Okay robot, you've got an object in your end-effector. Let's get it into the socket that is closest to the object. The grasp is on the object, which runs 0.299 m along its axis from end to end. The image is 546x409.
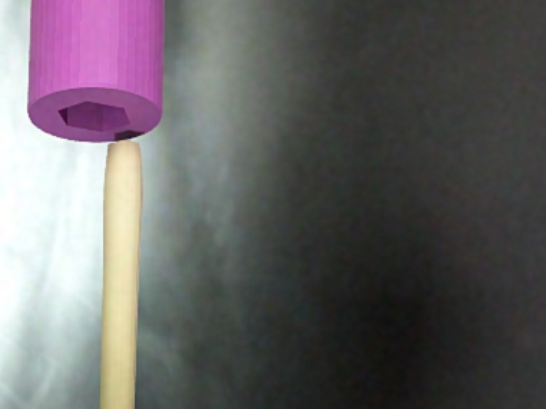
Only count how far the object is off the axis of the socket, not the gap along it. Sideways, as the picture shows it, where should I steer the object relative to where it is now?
Further left
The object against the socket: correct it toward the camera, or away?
toward the camera
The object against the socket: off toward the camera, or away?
away
